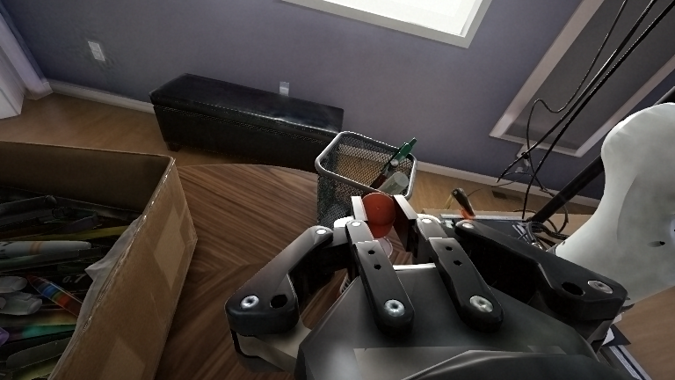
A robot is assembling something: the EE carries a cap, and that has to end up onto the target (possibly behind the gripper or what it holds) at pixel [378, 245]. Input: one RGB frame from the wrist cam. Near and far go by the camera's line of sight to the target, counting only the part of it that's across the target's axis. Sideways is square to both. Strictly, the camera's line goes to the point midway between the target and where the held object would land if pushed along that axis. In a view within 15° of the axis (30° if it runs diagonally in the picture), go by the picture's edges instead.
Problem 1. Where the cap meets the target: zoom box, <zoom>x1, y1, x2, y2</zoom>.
<zoom>330, 180, 430, 280</zoom>
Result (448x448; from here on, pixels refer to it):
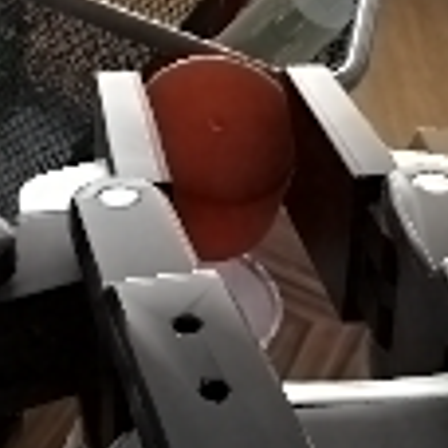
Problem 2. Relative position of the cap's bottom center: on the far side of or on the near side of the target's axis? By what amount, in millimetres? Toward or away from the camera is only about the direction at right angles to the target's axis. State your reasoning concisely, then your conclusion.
Bottom at (199, 190), target at (218, 292)
Gap along the axis ≈ 18.7 mm
Pushed straight on, it lands at (166, 259)
Its miss has a component of 4.5 px to the far side
Scale that way ≈ 4.27 px/mm
Offset = 4.5 / 4.27 = 1.1 mm
Answer: 1.1 mm to the far side
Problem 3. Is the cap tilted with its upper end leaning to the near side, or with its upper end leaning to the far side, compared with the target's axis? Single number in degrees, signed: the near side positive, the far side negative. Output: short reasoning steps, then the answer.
If it were straight, the cap would be seen about 46° from end-on
It's seen about 29° from end-on
Its upper end leans 46 - 29 = 17° to the near side, so its bottom points to the far side
Answer: 17
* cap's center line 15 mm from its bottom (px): (211, 145)
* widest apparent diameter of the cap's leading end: 160 px
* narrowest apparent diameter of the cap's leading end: 139 px
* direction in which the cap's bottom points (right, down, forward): [0.00, 0.57, 0.82]
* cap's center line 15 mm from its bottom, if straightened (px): (229, 127)
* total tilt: 18°
